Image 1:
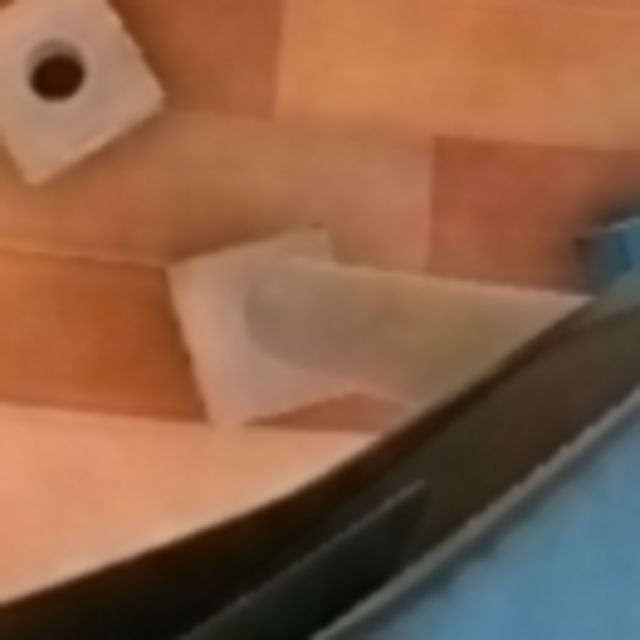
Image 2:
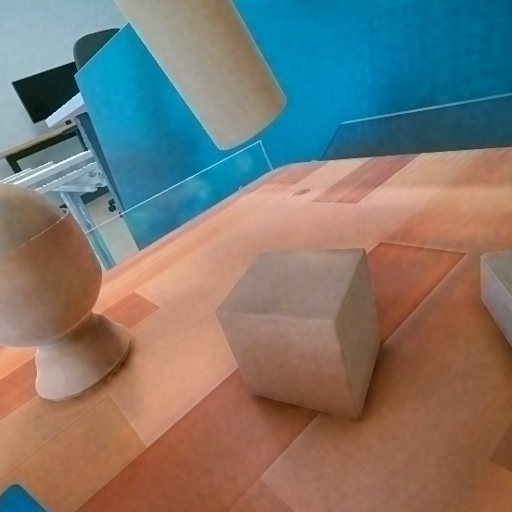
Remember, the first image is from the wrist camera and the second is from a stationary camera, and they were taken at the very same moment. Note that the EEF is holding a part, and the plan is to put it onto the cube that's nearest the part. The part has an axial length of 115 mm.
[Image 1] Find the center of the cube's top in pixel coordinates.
(267,327)

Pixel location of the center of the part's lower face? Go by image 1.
(293,312)

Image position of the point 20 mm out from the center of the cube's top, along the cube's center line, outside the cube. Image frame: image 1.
(279,328)

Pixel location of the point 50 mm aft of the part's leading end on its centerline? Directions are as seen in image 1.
(472,344)

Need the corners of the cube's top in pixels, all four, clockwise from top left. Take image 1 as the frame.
(161,265), (323,222), (373,385), (212,432)

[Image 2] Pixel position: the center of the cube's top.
(289,279)

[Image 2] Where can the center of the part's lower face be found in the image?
(251,124)

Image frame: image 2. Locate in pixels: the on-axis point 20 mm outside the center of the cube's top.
(267,205)

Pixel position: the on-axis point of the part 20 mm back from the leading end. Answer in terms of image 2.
(189,25)

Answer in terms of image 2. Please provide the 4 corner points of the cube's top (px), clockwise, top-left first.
(259,251), (366,246), (334,322), (212,311)

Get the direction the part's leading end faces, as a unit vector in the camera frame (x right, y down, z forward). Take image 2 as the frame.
[0.60, 0.65, 0.47]

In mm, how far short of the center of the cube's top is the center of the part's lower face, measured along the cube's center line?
37.5 mm

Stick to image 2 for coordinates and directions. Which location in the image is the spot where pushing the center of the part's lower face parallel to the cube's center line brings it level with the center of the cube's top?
(297,281)

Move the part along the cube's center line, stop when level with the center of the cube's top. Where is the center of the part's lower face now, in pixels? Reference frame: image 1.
(269,312)

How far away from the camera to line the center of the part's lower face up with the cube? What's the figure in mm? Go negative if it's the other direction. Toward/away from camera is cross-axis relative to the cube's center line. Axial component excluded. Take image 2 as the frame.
2.0

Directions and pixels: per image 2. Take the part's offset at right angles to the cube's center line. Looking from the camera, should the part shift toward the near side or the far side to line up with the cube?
Far side

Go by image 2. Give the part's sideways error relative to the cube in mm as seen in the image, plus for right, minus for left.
+1.6 mm

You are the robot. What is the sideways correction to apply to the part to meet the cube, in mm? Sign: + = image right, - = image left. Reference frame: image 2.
-1.6 mm

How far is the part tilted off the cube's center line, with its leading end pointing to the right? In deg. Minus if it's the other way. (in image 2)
15

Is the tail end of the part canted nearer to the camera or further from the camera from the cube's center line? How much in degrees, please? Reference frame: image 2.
Nearer, 9°

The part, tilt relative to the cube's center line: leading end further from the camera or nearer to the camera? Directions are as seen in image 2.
Further

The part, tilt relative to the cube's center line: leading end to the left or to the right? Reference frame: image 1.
Left
